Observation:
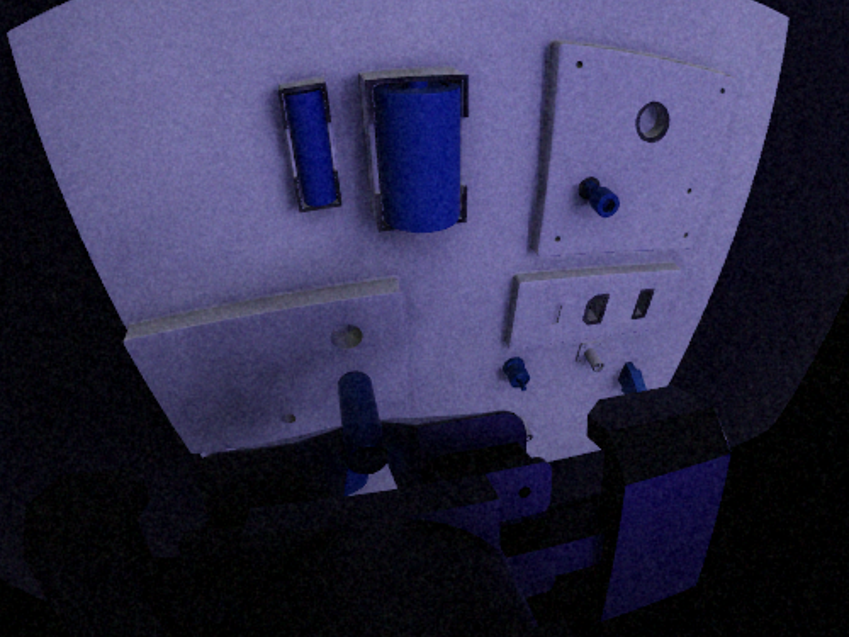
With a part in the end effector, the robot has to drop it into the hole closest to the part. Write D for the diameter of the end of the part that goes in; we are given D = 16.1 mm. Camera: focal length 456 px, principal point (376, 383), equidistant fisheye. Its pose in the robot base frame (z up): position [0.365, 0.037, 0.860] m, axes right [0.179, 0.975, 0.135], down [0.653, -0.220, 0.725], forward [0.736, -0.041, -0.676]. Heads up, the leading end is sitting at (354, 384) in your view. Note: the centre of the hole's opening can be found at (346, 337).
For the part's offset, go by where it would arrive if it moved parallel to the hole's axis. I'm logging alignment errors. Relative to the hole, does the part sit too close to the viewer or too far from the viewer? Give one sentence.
It sits too close to the viewer.
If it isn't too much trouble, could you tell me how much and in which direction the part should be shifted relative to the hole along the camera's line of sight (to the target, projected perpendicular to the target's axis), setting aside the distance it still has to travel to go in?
2 mm away from the camera
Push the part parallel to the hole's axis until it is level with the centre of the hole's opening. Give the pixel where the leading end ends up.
(347, 333)
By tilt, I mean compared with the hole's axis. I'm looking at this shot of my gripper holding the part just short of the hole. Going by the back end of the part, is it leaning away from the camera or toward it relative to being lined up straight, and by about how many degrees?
Toward the camera, 11°
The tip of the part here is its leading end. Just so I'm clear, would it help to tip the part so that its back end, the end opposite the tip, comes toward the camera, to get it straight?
No
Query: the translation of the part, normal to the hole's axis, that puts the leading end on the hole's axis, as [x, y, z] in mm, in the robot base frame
[2.2, -1.1, 0.0]
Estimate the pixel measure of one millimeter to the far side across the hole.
1.4
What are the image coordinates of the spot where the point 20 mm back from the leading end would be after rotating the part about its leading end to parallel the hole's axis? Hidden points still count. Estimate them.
(359, 418)
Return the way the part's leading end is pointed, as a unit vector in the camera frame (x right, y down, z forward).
[-0.13, -0.58, 0.80]
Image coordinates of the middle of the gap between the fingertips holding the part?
(366, 431)
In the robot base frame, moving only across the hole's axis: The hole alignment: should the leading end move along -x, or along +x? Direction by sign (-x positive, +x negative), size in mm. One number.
-2
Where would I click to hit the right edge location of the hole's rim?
(362, 335)
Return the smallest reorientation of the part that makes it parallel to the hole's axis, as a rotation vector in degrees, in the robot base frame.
[2, 11, 0]
